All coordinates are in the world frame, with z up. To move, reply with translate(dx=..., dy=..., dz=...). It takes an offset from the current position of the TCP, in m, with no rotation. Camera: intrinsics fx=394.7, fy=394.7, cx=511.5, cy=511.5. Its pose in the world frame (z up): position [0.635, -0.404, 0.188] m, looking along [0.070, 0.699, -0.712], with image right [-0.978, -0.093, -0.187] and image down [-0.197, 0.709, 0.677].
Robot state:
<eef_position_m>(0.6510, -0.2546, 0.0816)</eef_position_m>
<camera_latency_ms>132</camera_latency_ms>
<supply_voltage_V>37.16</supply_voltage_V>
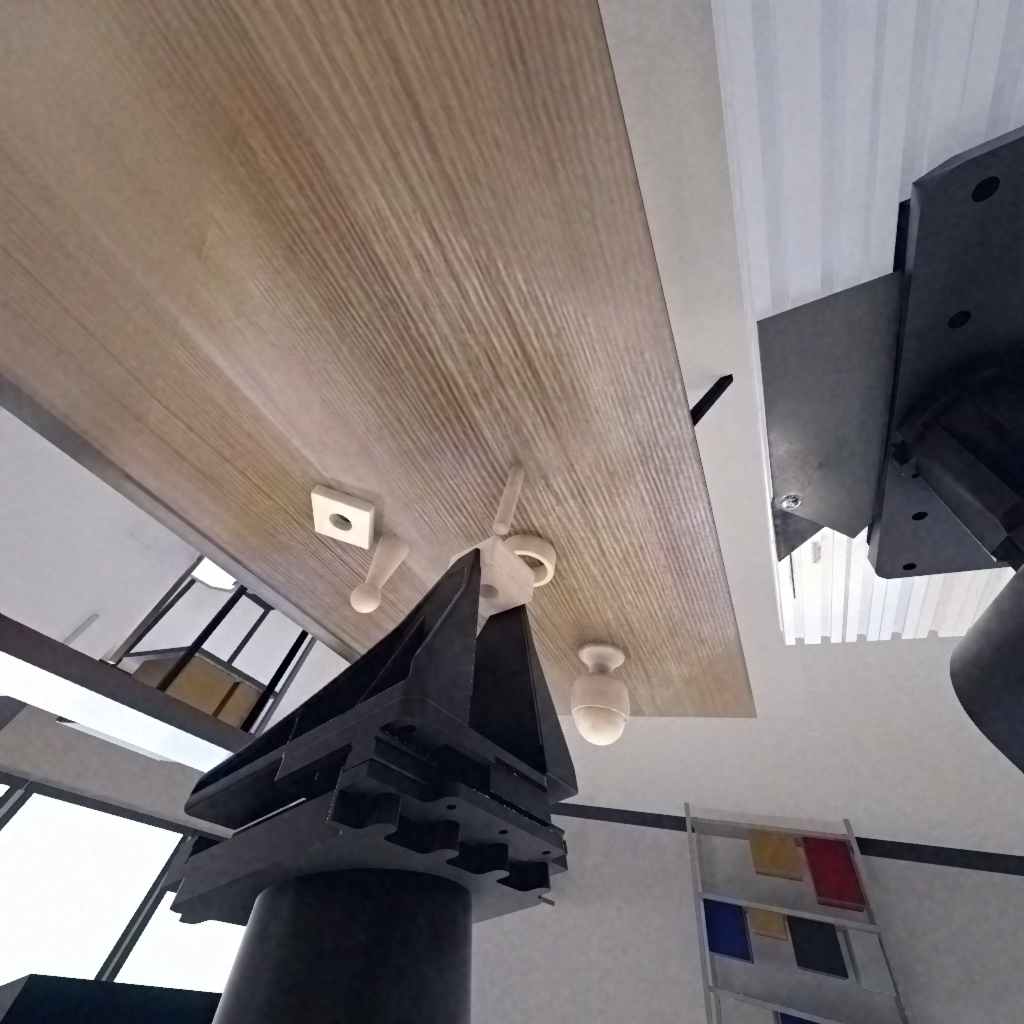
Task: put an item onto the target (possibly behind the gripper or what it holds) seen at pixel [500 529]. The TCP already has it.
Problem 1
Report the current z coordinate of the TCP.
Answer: 0.0816 m

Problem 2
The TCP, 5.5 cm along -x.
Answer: translate(dx=-0.0550, dy=0.0000, dz=0.0000)

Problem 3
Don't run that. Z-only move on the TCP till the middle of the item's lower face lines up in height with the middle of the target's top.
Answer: translate(dx=0.0000, dy=0.0000, dz=-0.0252)
